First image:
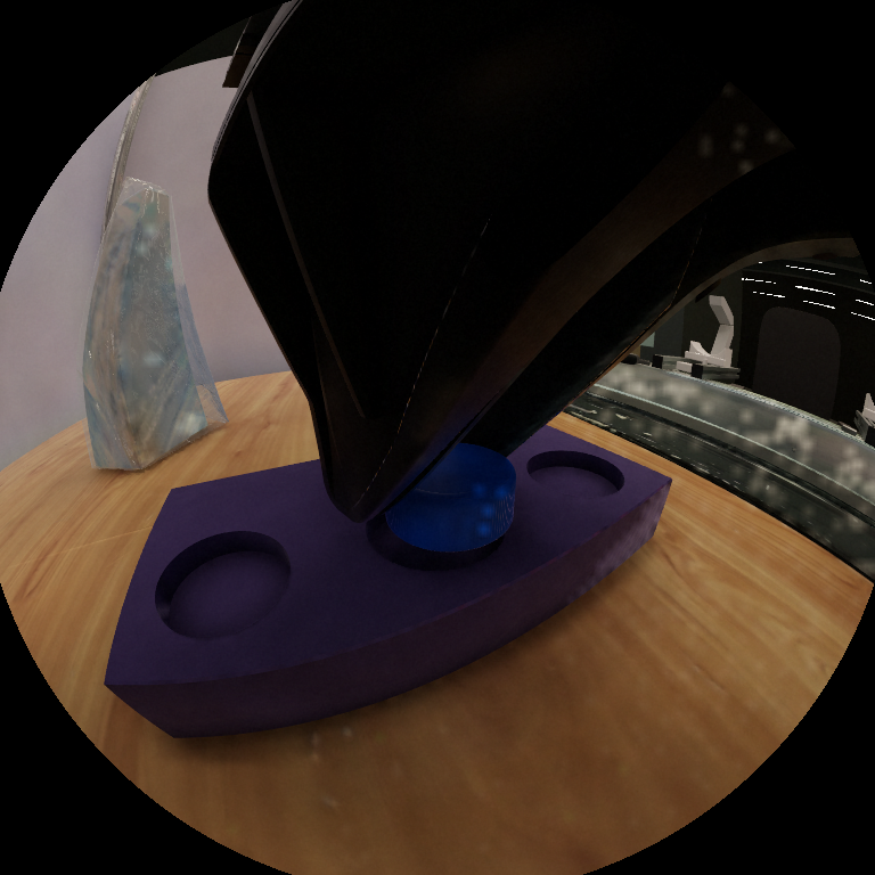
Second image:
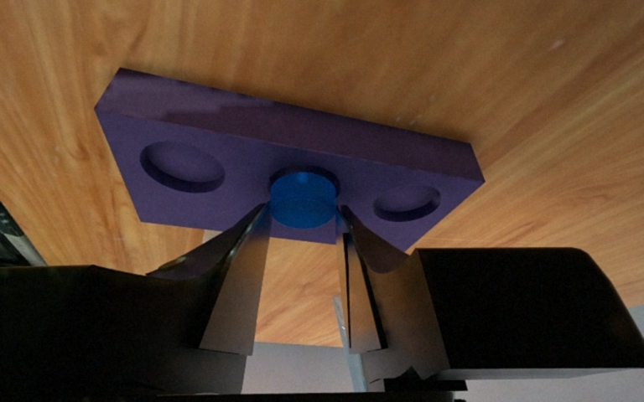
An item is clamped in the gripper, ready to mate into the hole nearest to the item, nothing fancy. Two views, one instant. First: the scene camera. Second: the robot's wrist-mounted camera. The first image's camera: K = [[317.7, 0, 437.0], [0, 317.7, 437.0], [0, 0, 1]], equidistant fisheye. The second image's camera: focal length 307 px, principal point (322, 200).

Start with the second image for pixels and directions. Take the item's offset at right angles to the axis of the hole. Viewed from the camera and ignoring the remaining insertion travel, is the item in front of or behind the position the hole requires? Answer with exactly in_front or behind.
in_front
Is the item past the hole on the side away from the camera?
No
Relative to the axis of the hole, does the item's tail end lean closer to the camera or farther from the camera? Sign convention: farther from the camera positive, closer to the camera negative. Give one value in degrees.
0
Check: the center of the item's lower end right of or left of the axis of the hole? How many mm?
left, 0.3 mm
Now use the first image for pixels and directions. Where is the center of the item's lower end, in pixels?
(449, 510)
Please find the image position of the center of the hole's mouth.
(435, 521)
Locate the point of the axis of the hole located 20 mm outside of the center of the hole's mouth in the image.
(434, 450)
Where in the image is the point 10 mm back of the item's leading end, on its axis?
(449, 473)
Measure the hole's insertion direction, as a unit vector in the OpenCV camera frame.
[0.01, 0.93, 0.36]
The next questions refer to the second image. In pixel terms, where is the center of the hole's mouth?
(304, 188)
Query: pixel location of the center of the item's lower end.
(303, 192)
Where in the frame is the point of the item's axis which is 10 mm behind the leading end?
(303, 210)
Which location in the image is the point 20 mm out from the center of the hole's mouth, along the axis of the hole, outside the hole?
(303, 223)
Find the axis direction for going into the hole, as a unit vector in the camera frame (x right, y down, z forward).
[-0.01, -0.83, 0.57]
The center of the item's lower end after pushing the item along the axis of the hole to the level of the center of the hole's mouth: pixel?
(303, 182)
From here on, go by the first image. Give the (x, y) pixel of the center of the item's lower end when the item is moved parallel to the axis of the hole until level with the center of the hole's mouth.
(449, 529)
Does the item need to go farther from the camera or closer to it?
Farther from the camera, by 3.5 mm.
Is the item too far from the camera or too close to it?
Too close to the camera, by 3.5 mm.
